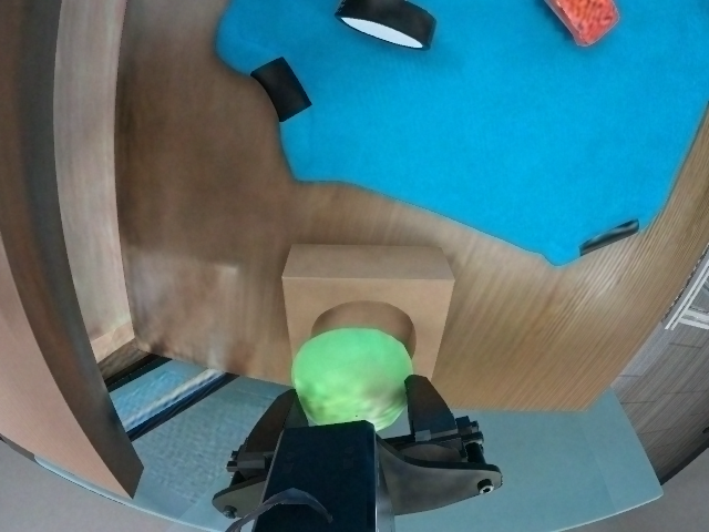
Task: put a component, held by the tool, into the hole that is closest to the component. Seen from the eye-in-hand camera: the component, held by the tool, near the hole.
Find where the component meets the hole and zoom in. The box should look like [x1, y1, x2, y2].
[270, 250, 480, 460]
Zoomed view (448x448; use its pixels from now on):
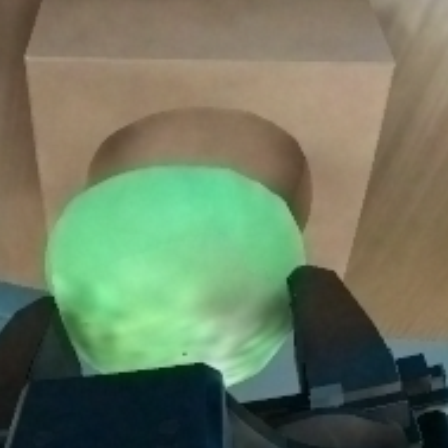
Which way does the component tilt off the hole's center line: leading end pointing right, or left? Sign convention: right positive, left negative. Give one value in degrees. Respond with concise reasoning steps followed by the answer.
Leading end at [178, 268]
20 mm back along its center line: [180, 329]
If it were straight, that would be at [177, 335]
The difference has a component of 2.7 px right
At about 4.54 px/mm, that's 2.7 / 4.54 = 0.6 mm
Its tail end leans asin(0.6 / 20) = 2° that way, so its leading end points left
So: -2
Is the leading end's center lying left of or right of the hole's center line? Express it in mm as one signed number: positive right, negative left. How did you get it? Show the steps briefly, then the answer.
Leading end at [178, 268], hole at [201, 200]
Gap along the axis ≈ 28.8 mm
Pushed straight in, it lands at [178, 186]
Its miss has a component of 22.6 px left
Scale that way ≈ 3.69 px/mm
Offset = 22.6 / 3.69 = 6.1 mm
So: -6.1
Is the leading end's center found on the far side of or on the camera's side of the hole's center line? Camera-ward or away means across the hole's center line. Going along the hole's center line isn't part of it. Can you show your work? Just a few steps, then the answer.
Leading end at [178, 268], hole at [201, 200]
Gap along the axis ≈ 28.8 mm
Pushed straight in, it lands at [178, 186]
Its miss has a component of 14.8 px towards the camera
Scale that way ≈ 2.62 px/mm
Offset = 14.8 / 2.62 = 5.6 mm
So: Camera's side
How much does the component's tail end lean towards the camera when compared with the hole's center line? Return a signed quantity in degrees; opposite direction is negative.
6
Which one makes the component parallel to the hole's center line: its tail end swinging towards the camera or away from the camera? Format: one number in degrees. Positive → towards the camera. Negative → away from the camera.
-6
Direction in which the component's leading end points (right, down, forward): [-0.03, -0.43, 0.90]
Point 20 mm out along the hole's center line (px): [202, 255]
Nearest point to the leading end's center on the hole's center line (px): [203, 282]
